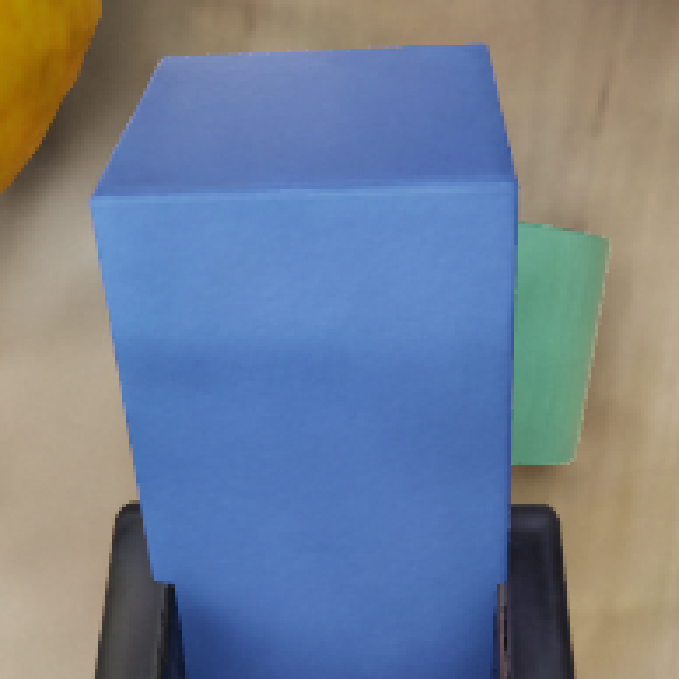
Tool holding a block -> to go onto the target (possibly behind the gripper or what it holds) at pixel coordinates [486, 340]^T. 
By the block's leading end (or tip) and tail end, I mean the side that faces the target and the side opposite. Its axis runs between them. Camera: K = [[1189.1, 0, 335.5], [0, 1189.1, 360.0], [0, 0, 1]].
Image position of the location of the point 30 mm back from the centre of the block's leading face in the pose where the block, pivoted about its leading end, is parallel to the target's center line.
[338, 357]

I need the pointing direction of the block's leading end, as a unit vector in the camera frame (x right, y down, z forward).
[0.04, -0.53, 0.85]

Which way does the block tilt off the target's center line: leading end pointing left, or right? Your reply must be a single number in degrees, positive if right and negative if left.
+1

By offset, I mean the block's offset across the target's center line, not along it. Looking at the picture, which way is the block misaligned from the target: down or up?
Up

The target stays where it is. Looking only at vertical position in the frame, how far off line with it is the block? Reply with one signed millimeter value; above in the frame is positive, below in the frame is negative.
+1.9 mm

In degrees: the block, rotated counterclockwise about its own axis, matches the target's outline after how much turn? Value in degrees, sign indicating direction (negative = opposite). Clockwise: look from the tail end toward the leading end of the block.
-10

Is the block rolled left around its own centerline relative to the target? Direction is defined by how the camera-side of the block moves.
yes

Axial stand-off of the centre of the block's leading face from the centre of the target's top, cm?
Unclear from nearly end-on: roughly 1.30 to 3.10 cm. A look from the side would help.

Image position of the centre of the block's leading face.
[340, 337]

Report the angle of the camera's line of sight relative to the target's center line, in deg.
8°

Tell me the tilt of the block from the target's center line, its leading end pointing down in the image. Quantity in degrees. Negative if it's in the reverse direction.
-27

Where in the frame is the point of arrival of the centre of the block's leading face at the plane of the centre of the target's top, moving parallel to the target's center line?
[341, 327]

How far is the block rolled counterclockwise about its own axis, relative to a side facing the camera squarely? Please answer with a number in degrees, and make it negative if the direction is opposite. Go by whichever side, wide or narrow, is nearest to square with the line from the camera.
+6
